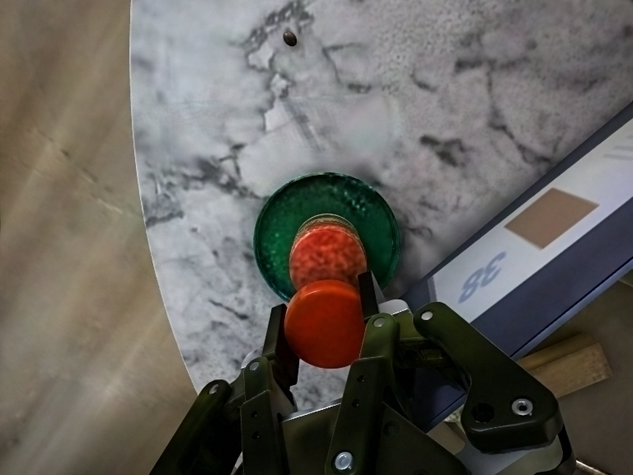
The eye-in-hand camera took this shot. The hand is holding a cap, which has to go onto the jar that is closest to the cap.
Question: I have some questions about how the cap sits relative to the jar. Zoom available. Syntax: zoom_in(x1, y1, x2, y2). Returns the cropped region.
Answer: zoom_in(220, 180, 440, 400)
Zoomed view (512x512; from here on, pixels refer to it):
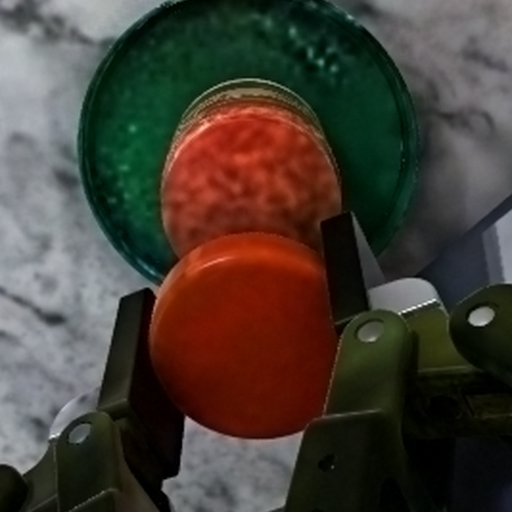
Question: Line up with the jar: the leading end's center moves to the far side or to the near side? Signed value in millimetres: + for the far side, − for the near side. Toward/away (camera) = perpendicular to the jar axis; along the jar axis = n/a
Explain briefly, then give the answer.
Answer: Leading end at (254, 325), jar at (251, 209)
Gap along the axis ≈ 13.1 mm
Pushed straight on, it lands at (255, 301)
Its miss has a component of 90.8 px to the far side
Scale that way ≈ 4.27 px/mm
Offset = 90.8 / 4.27 = 21.3 mm
Final answer: -21.3
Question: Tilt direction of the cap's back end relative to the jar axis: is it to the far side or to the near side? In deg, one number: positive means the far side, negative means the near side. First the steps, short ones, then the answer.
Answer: If it were straight, the cap would be seen about 25° from end-on
It's seen about 31° from end-on
Its back end leans 31 - 25 = 6° to the far side, so its leading end points to the near side
Final answer: 6
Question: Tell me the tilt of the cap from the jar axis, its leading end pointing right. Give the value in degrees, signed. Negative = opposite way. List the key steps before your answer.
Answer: Leading end at (254, 325)
10 mm back along its center line: (252, 352)
If it were straight, that would be at (253, 347)
The difference has a component of 0.7 px left
At about 5.02 px/mm, that's 0.7 / 5.02 = 0.1 mm
Its back end leans asin(0.1 / 10) = 1° that way, so its leading end points right
Final answer: 1
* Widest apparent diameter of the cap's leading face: 204 px
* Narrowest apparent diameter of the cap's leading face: 180 px
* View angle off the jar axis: 18°
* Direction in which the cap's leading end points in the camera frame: [0.07, -0.33, 0.94]
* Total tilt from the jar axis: 7°
